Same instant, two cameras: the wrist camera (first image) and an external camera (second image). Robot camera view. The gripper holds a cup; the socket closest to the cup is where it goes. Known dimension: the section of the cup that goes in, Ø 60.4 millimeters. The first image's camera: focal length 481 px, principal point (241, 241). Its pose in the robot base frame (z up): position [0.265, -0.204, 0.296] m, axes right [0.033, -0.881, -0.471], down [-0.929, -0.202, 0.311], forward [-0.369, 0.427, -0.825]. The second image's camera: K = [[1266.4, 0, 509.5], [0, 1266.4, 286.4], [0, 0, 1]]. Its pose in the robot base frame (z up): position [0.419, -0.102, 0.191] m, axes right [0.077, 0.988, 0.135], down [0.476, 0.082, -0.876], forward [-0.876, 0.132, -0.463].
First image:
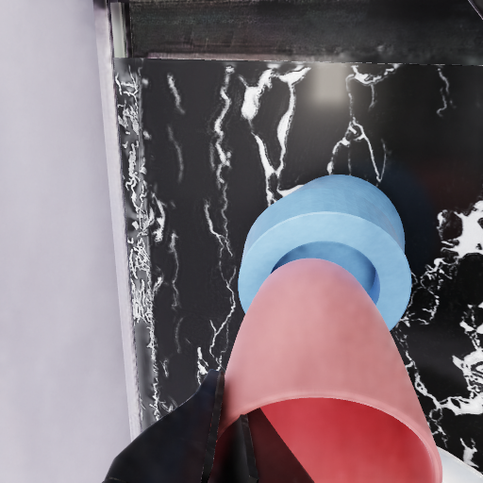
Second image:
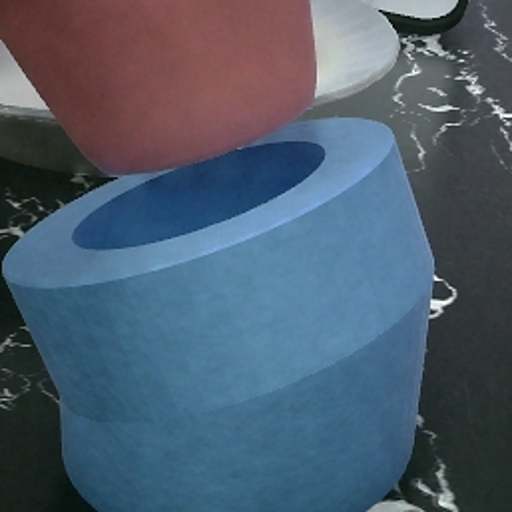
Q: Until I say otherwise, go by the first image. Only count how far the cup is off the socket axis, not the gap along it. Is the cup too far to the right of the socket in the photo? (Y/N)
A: N

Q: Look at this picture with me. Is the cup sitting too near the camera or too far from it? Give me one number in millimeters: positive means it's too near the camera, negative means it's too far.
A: +3.6 mm

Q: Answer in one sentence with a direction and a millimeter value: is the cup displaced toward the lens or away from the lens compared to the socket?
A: It is displaced 3.6 mm toward the lens.
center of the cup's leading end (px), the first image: (310, 298)
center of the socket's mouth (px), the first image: (323, 290)
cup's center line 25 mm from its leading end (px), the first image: (311, 328)
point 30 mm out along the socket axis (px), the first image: (326, 323)
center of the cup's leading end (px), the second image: (210, 135)
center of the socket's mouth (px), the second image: (200, 191)
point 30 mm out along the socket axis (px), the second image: (152, 70)
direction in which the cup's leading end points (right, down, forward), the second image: [0.26, 0.88, 0.38]
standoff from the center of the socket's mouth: 12.7 mm
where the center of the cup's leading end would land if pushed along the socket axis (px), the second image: (229, 186)
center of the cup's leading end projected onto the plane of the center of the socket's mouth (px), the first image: (309, 285)

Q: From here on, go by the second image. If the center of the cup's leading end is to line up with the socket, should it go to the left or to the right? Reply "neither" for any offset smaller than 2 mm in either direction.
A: left

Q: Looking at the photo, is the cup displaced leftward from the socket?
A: No

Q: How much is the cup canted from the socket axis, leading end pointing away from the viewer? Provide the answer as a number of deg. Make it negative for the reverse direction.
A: 0
